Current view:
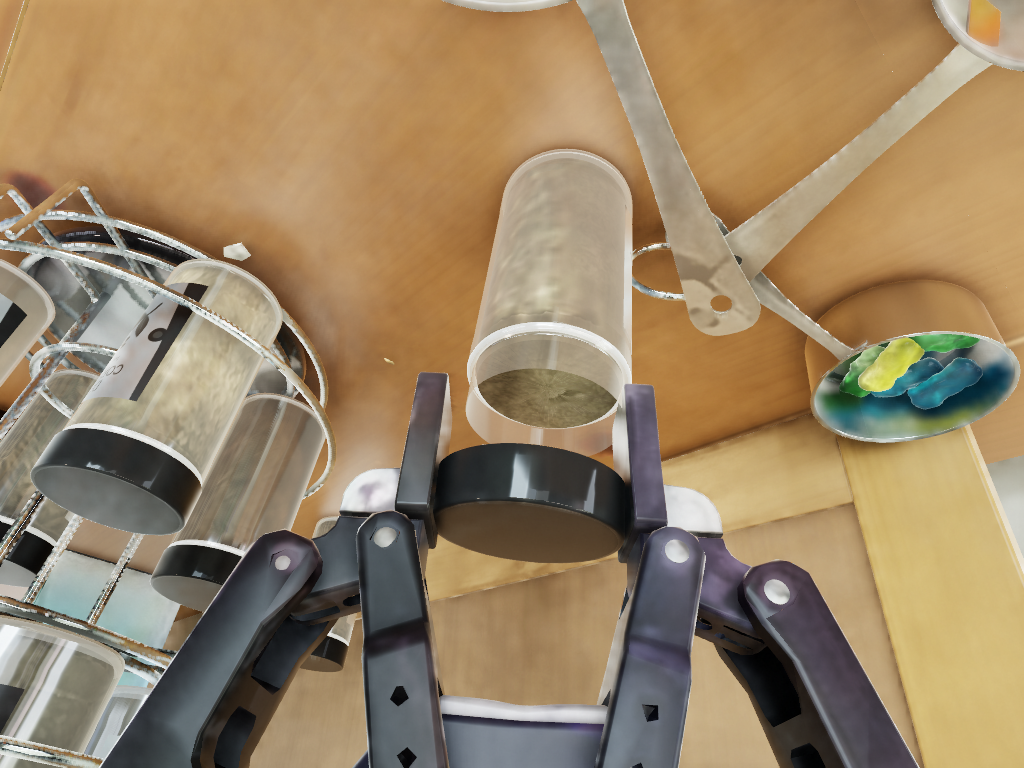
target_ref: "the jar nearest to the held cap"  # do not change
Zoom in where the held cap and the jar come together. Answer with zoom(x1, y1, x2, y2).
zoom(330, 210, 670, 550)
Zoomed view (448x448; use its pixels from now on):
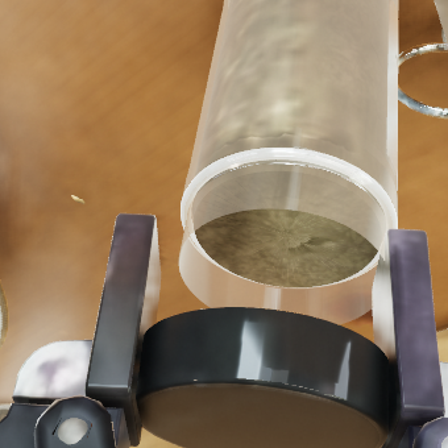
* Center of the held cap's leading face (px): [264, 361]
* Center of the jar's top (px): [286, 234]
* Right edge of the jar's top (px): [381, 244]
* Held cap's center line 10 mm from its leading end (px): [258, 415]
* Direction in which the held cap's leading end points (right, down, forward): [0.11, -0.85, 0.51]
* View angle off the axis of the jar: 52°
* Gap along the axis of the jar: 27 mm
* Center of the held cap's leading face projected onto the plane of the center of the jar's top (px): [278, 239]
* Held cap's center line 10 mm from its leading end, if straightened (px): [258, 412]

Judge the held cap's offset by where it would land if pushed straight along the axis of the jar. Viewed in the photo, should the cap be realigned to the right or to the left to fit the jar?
Right

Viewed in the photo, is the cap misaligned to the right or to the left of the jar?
Left

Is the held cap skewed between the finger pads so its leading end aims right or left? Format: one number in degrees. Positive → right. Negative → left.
3

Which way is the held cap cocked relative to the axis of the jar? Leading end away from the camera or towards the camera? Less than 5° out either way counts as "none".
Towards

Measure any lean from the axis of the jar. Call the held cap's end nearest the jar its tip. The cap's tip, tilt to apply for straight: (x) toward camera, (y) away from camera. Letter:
y

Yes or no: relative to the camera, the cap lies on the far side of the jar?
Yes
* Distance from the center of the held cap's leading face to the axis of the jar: 3 mm
